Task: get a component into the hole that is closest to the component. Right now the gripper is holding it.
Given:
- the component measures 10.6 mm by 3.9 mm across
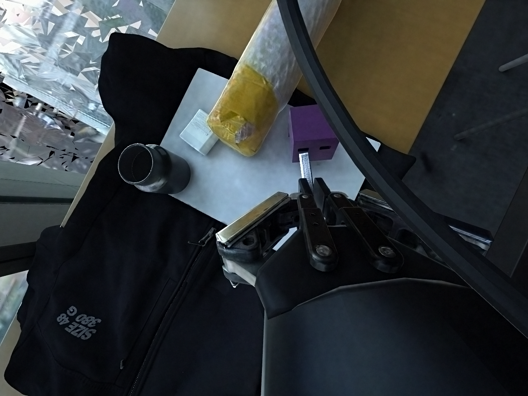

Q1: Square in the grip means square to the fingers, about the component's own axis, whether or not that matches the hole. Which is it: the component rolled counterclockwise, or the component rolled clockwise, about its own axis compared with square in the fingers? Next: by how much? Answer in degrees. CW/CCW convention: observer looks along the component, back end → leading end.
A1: Hard to tell from this view: somewhere between 0° and 40° counterclockwise. I'd look again from closer, or from another side.
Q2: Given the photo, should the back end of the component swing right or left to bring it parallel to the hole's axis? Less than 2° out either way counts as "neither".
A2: neither
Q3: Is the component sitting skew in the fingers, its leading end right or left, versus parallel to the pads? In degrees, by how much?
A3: 2° left
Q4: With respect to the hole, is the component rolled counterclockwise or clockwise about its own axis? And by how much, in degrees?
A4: Unclear from this view: probably between 10° clockwise and 31° counterclockwise. I'd look again from closer, or from another side.
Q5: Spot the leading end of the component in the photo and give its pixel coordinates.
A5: (303, 153)
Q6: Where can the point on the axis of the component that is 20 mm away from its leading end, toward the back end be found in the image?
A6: (305, 168)
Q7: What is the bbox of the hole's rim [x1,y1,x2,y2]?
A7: [297, 147, 309, 151]
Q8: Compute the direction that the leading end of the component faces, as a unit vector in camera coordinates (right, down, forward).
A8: [-0.02, -0.92, 0.38]
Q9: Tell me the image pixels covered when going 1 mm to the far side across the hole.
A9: 0.5
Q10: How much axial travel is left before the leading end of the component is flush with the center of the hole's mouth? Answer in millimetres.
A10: 5.1 mm
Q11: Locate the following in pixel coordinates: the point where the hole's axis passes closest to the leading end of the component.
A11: (303, 153)
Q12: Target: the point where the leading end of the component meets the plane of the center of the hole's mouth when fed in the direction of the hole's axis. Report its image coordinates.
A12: (303, 149)
